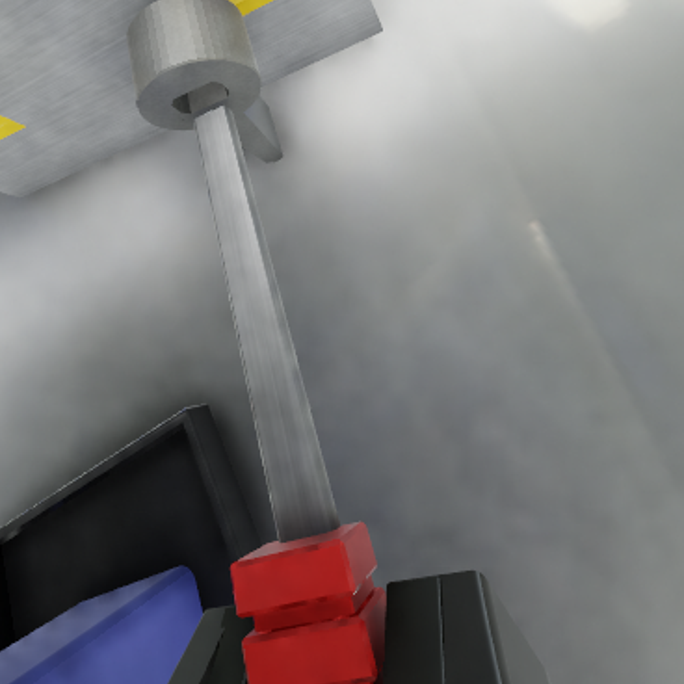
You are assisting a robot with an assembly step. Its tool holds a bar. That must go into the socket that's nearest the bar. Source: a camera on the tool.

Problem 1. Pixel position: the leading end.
(212, 113)

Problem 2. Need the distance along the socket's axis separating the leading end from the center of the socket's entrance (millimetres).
5

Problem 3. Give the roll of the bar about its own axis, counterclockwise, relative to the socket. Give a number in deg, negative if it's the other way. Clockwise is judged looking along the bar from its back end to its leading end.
-1

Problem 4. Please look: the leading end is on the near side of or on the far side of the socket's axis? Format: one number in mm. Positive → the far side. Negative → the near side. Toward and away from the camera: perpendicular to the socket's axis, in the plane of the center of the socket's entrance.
0

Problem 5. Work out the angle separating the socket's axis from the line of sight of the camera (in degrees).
58

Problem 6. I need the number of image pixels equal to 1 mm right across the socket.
3.8

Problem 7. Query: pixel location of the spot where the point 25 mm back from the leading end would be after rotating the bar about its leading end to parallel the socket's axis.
(233, 204)

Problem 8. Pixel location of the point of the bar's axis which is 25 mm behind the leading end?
(232, 200)

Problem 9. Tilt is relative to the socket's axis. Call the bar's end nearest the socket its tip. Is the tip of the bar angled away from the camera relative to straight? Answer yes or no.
yes

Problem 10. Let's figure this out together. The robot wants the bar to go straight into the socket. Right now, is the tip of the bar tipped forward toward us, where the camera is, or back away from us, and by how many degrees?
Back away from us, 6 degrees.

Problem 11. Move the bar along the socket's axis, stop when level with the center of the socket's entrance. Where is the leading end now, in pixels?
(208, 96)

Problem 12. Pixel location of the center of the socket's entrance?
(200, 98)

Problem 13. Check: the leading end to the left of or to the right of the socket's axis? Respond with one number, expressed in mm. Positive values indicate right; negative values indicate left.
2

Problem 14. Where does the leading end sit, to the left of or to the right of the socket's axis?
Right

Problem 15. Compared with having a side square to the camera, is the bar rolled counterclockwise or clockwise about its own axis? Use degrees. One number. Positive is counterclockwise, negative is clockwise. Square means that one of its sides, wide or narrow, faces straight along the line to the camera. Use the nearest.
20
